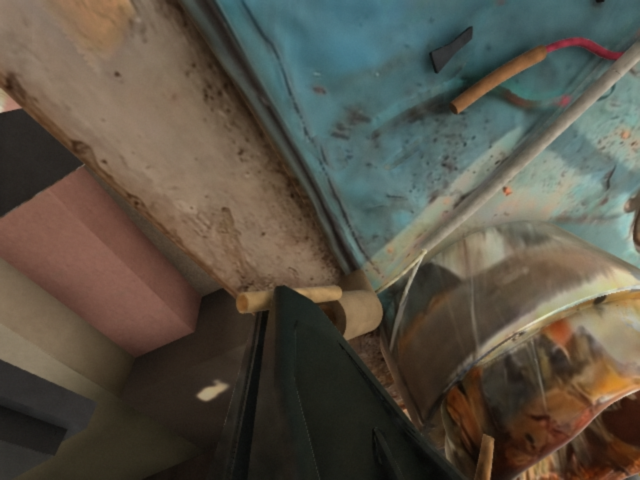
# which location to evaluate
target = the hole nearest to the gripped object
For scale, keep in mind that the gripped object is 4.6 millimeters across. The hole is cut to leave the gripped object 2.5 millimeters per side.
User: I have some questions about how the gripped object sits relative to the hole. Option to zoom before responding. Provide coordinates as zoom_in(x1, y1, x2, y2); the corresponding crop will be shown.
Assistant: zoom_in(280, 240, 420, 380)
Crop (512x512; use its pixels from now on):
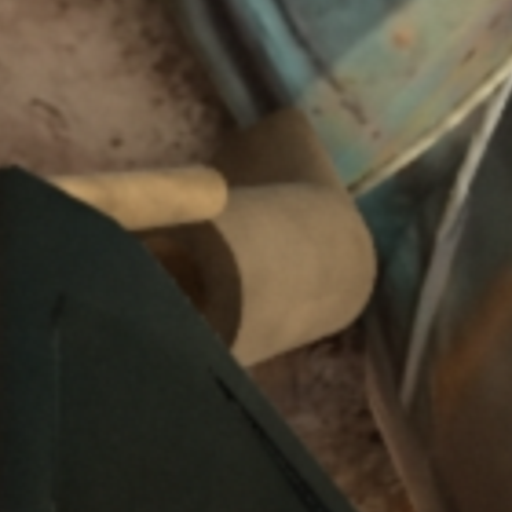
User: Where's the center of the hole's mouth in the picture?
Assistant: (160, 291)
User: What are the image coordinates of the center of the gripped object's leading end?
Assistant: (205, 192)
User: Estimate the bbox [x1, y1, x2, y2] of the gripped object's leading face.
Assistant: [184, 166, 227, 218]
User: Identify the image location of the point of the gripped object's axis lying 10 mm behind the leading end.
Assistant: (132, 200)
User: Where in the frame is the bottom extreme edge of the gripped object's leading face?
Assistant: (210, 219)
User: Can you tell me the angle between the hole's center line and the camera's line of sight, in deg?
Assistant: 34
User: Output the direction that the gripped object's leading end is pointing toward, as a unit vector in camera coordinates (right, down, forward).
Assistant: [0.62, 0.08, 0.78]
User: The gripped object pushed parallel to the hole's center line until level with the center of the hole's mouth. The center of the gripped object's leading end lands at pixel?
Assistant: (214, 191)
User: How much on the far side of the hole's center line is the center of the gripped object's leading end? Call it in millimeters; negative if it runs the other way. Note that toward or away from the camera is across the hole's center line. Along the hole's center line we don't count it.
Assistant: -7.3
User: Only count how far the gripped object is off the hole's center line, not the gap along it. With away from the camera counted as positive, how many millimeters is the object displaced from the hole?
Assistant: -7.3 mm
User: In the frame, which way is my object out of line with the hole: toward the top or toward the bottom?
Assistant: top
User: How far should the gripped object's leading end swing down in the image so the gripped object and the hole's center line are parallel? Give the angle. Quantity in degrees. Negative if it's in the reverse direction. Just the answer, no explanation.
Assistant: 0
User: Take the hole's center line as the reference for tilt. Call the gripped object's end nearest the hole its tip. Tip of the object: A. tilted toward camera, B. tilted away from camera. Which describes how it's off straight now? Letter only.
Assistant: A
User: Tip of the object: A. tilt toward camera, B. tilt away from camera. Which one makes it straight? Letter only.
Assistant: B
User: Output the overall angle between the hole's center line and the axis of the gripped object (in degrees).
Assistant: 5
